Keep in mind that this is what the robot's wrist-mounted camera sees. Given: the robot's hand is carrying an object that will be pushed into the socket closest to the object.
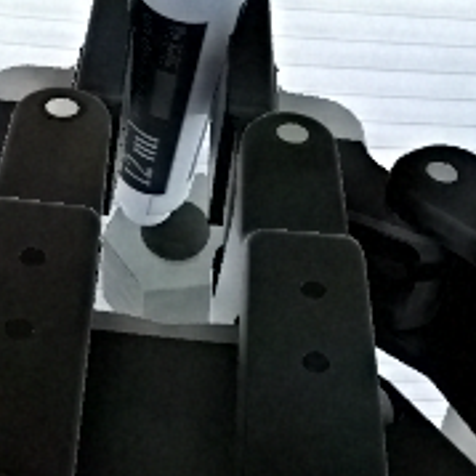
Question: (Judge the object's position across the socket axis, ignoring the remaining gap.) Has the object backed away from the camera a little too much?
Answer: No
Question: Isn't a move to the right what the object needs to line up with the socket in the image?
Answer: Yes
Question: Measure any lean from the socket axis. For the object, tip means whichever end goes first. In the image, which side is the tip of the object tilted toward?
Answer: Left
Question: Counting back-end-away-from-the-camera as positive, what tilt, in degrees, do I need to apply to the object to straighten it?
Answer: 6 degrees
